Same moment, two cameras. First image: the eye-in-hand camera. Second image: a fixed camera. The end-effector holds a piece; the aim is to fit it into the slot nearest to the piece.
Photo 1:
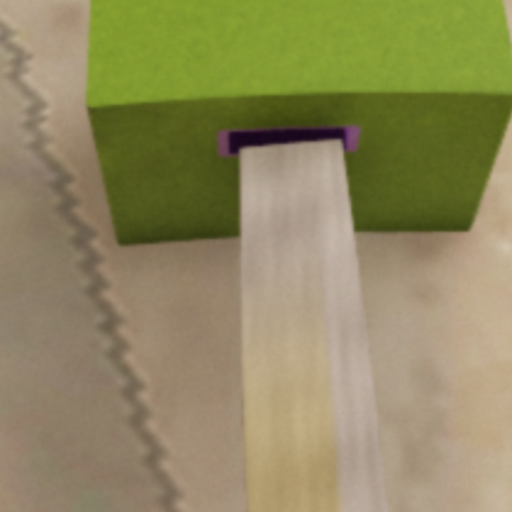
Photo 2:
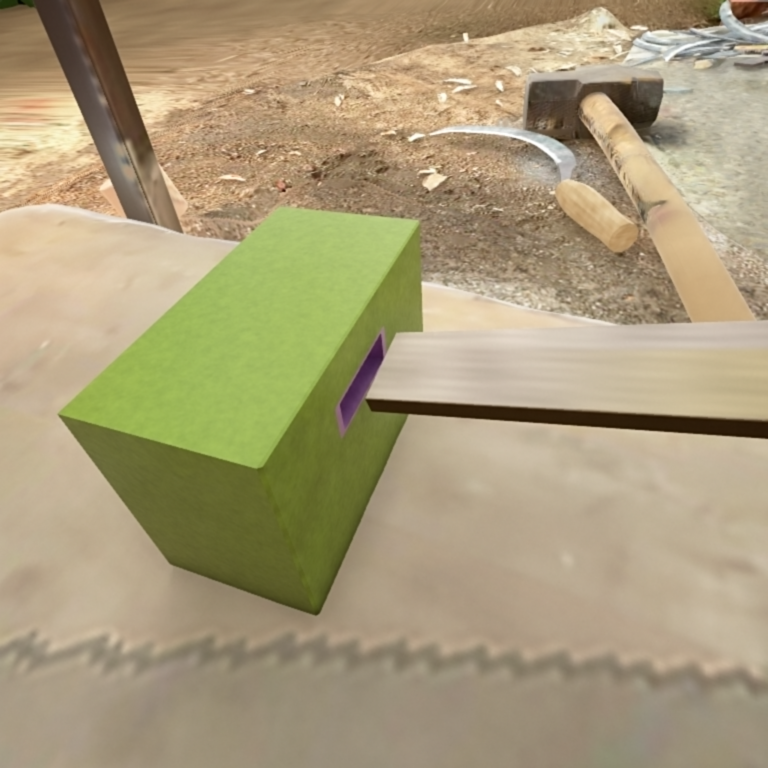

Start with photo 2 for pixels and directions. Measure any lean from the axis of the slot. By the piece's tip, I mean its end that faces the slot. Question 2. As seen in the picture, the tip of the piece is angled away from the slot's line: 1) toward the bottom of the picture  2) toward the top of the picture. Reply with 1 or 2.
1
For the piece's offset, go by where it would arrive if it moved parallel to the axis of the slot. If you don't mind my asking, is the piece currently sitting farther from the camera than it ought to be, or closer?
closer
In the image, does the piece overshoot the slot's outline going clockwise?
No.
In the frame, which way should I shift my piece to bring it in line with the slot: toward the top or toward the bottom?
bottom
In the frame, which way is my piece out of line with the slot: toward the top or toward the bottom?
top
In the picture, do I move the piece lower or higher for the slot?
Move it lower in the picture.
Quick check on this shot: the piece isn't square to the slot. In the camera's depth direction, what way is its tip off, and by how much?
Away from the camera, 11°
